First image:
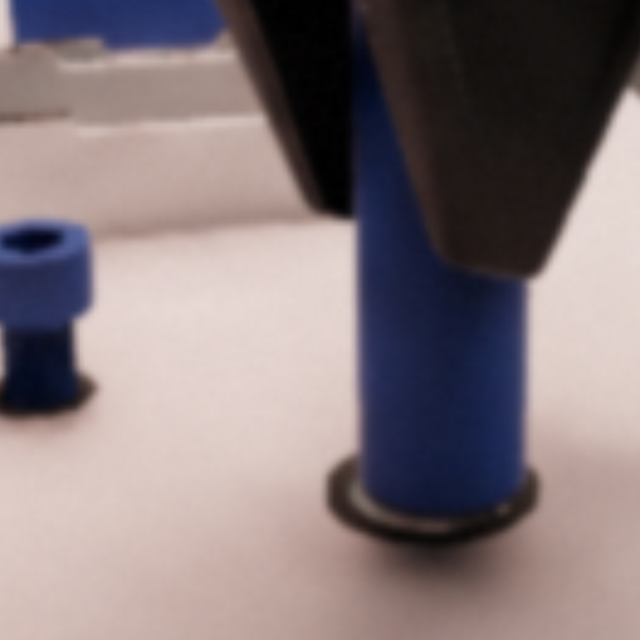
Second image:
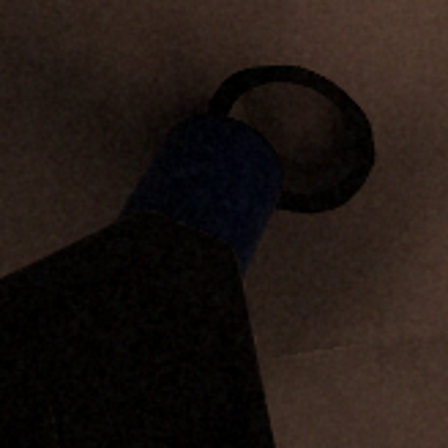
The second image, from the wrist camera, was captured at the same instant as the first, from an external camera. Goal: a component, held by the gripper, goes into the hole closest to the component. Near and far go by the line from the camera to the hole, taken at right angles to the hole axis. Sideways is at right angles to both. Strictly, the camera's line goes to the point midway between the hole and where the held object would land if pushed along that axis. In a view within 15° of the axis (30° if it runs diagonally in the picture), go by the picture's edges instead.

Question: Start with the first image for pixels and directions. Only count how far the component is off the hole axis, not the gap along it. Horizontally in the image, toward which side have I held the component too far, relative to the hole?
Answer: The right.

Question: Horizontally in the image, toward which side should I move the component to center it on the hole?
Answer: The left.

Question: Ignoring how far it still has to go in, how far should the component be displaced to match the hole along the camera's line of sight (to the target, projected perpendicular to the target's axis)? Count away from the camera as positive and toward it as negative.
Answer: +7.7 mm
